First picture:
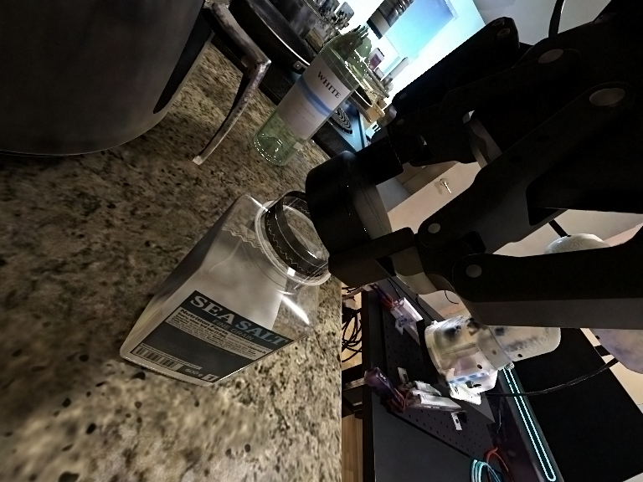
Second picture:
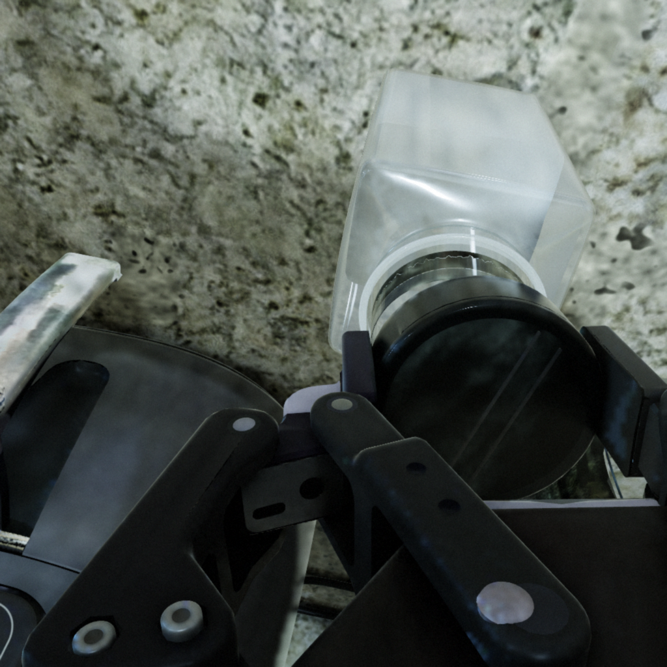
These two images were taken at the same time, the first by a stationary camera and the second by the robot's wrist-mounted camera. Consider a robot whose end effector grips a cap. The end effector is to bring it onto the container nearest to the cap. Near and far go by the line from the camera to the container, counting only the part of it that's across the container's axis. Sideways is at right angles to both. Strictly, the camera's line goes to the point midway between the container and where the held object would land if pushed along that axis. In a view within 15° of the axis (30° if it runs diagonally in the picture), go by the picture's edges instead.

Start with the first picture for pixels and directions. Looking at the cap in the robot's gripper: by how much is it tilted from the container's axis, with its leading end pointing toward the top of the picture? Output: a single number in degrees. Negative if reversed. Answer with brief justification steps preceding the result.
Leading end at (336,218)
10 mm back along its center line: (354,211)
If it were straight, that would be at (351,207)
The difference has a component of 4.8 px toward the bottom of the picture
At about 2.04 px/mm, that's 4.8 / 2.04 = 2.4 mm
Its rear end leans asin(2.4 / 10) = 14° that way, so its leading end points toward the top of the picture
=> +14
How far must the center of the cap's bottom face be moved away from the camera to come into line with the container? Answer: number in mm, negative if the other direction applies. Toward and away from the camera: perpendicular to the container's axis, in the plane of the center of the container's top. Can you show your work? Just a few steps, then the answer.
The first picture: leading end at (336,218), container at (316,225)
The second picture: leading end at (471,375), container at (452,350)
Let g be the gap along the axis, d the offset away from the first picture's camera, and s the offset downward in the first picture
s ≈ 3.9 mm
In the first picture it looks 9.9 mm out along the axis: 0.87 g + 0.48 d - 0.01 s = 9.9
In the second picture it looks 6.5 mm out along the axis: 0.59 g - 0.55 d - 0.59 s = 6.5
Solving: g = 12.7 mm, d = -2.4 mm
=> +2.4
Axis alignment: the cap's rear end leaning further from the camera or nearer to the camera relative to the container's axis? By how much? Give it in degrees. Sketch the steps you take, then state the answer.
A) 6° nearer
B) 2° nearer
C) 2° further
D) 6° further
Leading end at (336,218)
10 mm back along its center line: (354,211)
If it were straight, that would be at (351,207)
The difference has a component of 0.3 px further from the camera
At about 0.74 px/mm, that's 0.3 / 0.74 = 0.4 mm
Its rear end leans asin(0.4 / 10) = 2° that way, so its leading end points nearer to the camera
=> C
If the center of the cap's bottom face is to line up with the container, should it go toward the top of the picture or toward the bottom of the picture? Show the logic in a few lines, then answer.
Leading end at (336,218), container at (316,225)
Gap along the axis ≈ 12.7 mm
Pushed straight on, it lands at (319,232)
Its miss has a component of 7.3 px toward the bottom of the picture
Scale that way ≈ 1.87 px/mm
Offset = 7.3 / 1.87 = 3.9 mm
=> up
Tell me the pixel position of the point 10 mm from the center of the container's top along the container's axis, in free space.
(329,214)
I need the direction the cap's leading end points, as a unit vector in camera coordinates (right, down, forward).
[-0.83, 0.34, 0.45]
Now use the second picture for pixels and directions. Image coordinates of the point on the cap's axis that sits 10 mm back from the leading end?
(478,393)
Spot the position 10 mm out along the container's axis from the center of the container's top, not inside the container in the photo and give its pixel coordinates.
(453,372)
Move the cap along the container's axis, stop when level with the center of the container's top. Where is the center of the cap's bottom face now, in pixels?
(469,346)
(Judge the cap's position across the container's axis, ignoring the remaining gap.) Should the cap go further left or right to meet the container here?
left
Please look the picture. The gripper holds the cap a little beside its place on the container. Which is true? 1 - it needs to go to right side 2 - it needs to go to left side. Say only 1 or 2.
2
